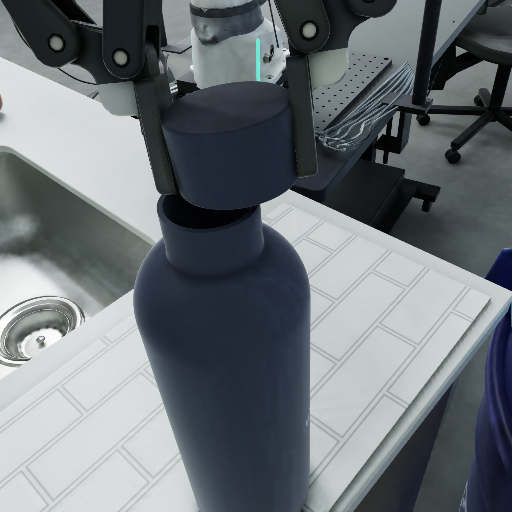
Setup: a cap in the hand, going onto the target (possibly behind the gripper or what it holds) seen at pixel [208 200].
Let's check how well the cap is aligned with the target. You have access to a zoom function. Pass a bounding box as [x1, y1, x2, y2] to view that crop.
[70, 30, 340, 300]
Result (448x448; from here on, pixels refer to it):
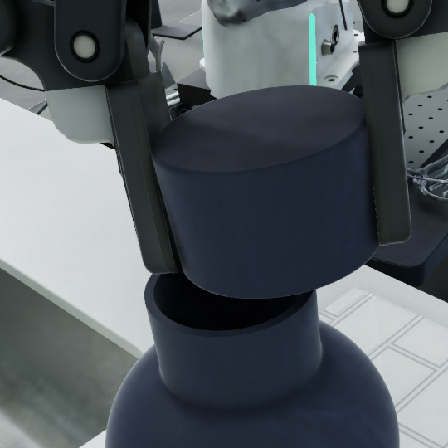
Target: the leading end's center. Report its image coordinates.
[281, 245]
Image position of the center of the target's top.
[229, 283]
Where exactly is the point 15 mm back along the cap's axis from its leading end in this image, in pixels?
[269, 179]
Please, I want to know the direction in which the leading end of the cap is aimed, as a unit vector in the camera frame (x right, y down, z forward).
[0.15, 0.78, 0.60]
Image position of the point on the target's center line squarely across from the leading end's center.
[225, 255]
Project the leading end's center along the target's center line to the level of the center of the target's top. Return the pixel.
[284, 272]
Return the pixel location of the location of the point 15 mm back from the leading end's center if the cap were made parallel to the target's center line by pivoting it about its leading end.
[275, 180]
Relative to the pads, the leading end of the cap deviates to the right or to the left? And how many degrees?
0 deg
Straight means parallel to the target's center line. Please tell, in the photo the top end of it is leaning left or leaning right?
left
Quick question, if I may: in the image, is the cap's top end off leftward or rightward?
It is off 4° leftward.
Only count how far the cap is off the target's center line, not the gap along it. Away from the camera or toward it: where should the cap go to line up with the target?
Toward it
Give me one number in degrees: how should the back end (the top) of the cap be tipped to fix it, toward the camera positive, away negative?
+4°
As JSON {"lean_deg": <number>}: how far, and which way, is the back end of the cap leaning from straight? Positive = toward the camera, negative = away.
{"lean_deg": -4}
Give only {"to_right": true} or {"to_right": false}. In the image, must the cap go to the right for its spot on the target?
{"to_right": false}
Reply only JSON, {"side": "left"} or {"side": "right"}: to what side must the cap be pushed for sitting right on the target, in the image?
{"side": "left"}
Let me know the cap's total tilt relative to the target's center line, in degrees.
6 deg
